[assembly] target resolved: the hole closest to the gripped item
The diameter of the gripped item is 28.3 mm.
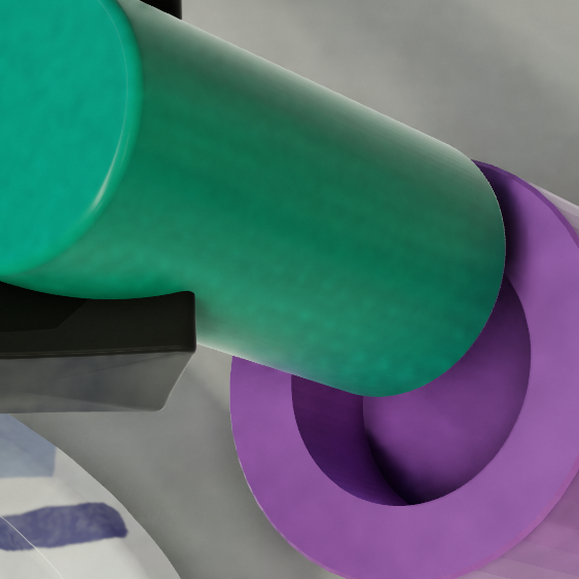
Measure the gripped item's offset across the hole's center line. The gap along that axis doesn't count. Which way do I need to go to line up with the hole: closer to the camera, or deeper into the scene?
Closer to the camera.
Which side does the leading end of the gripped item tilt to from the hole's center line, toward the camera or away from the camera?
toward
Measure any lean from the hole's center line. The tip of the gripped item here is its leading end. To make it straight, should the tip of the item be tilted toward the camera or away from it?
The tip should be tilted 4° away from the camera.
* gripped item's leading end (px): (396, 268)
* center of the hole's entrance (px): (407, 368)
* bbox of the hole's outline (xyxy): [291, 233, 530, 505]
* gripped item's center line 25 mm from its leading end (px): (254, 212)
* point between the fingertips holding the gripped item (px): (173, 196)
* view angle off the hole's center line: 32°
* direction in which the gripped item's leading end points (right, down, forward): [0.61, 0.18, 0.77]
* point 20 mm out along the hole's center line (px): (307, 333)
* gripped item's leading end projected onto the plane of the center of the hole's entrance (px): (413, 274)
